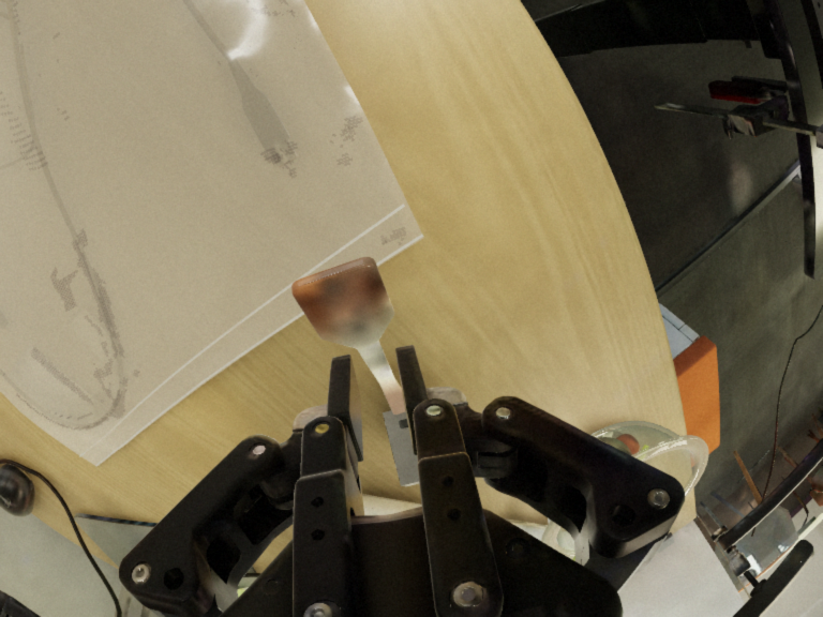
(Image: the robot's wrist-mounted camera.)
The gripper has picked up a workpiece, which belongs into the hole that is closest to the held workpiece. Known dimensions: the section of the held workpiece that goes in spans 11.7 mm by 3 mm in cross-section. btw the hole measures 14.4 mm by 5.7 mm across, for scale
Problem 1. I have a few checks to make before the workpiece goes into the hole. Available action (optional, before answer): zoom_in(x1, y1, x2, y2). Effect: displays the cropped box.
zoom_in(350, 350, 460, 460)
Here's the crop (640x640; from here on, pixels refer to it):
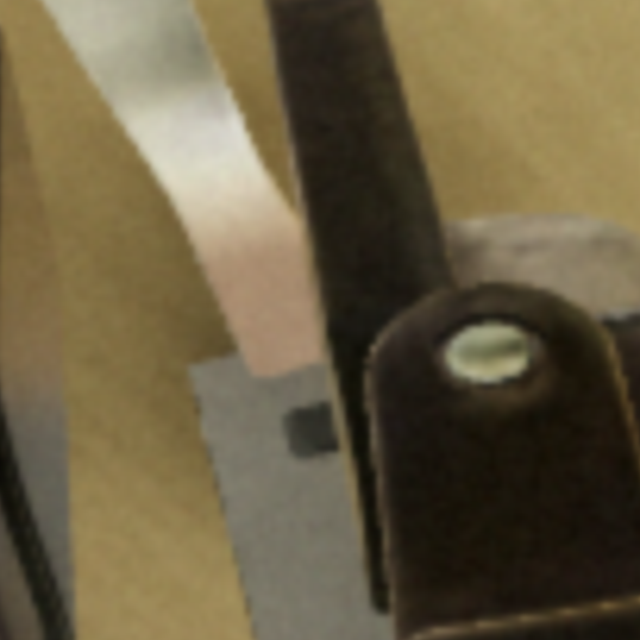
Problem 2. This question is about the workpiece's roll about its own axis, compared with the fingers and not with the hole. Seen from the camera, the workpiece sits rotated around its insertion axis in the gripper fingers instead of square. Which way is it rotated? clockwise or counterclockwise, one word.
counterclockwise
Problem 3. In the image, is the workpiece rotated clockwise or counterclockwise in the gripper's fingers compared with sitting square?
counterclockwise
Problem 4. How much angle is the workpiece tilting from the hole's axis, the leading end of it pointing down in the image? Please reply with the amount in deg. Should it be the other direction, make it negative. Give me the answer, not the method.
1.3
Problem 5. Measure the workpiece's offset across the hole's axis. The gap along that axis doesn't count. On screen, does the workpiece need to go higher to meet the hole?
No
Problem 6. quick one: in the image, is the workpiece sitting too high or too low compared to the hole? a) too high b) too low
a
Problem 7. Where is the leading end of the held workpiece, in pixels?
[308, 351]
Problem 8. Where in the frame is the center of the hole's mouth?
[350, 420]
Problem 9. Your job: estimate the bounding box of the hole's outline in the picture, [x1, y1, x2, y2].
[280, 379, 420, 462]
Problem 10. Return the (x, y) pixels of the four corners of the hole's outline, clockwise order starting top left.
[280, 413], [407, 379], [420, 427], [292, 462]
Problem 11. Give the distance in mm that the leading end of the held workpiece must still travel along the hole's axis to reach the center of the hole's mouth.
Can't tell exactly when looking along the axis: probably 9 to 36 mm. A look from the side would help.
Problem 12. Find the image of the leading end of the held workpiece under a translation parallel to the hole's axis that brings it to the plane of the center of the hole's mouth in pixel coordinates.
[343, 404]
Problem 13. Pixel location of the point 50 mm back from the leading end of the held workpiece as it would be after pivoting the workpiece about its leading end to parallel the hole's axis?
[226, 225]
